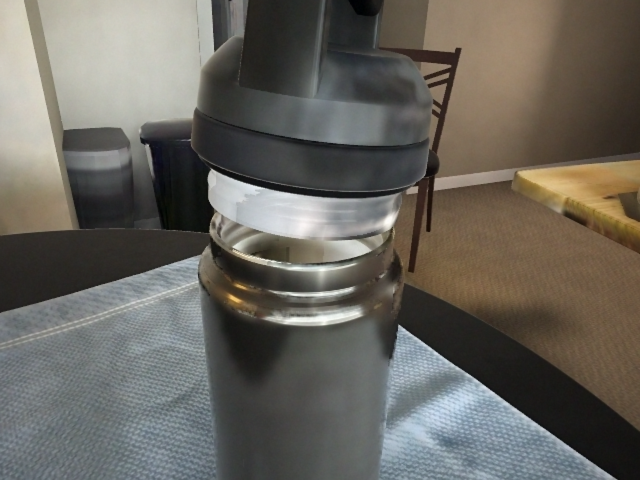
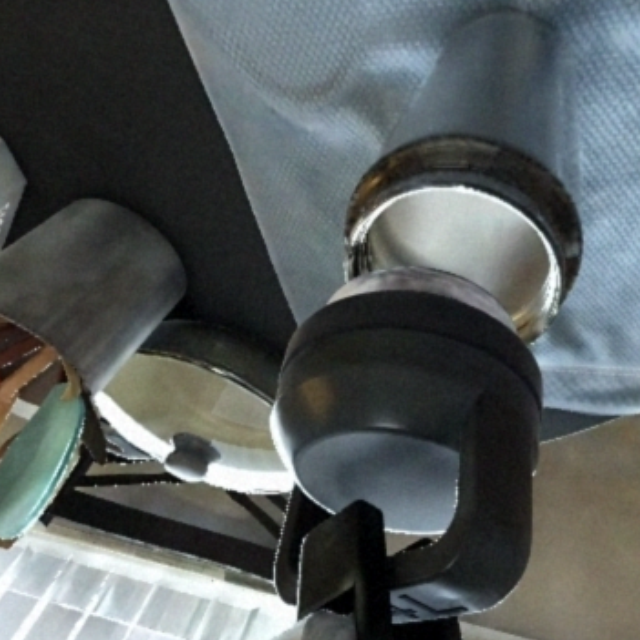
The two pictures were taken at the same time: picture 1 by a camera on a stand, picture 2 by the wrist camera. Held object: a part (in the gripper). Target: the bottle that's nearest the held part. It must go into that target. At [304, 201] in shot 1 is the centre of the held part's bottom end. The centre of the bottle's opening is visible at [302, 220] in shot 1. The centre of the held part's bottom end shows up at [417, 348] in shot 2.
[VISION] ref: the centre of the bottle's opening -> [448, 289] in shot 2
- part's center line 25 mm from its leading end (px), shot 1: [312, 132]
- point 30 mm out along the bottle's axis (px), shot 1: [304, 147]
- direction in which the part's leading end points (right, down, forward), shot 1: [-0.13, 0.91, 0.41]
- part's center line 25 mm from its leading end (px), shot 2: [408, 407]
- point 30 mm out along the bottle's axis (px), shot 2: [432, 352]
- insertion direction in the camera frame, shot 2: [0.21, -0.71, 0.67]
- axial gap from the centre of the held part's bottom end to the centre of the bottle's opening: 15 mm
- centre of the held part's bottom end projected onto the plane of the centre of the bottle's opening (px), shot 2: [425, 319]
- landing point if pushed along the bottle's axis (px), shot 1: [303, 238]
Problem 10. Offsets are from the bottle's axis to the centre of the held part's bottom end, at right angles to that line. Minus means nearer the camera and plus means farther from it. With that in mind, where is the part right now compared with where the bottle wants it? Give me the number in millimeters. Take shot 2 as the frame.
+16 mm
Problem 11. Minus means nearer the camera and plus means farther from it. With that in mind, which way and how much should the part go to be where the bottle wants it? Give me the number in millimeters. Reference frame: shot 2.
-16 mm
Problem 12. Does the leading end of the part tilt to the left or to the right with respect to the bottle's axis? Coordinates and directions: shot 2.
left
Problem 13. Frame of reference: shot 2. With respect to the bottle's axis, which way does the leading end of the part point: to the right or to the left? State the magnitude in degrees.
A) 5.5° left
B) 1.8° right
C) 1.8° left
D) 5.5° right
A
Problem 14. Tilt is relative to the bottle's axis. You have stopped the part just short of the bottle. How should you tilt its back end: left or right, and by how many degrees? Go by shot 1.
Left, 5.1°
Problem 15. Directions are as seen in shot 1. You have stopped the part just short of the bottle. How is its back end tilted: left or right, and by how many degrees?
Right, 5.1°
